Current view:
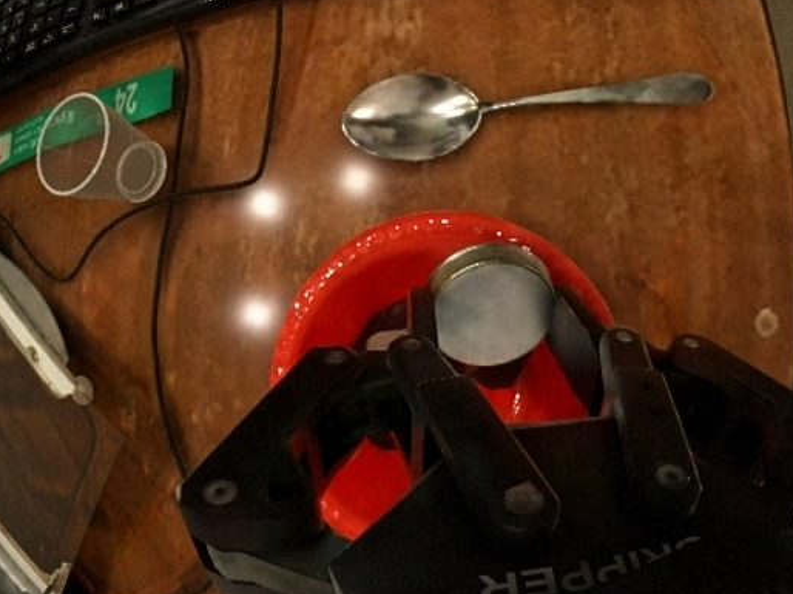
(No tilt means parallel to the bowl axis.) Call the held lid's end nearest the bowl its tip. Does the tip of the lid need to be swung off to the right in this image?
Yes.
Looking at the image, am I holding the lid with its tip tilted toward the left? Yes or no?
Yes
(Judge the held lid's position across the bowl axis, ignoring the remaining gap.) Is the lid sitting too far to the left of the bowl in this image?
No
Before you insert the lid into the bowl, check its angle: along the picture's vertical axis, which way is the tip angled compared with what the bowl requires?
Up
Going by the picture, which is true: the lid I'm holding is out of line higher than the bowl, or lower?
higher
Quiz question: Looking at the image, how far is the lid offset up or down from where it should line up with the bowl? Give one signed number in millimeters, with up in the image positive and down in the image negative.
+39.7 mm
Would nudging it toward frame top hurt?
Yes
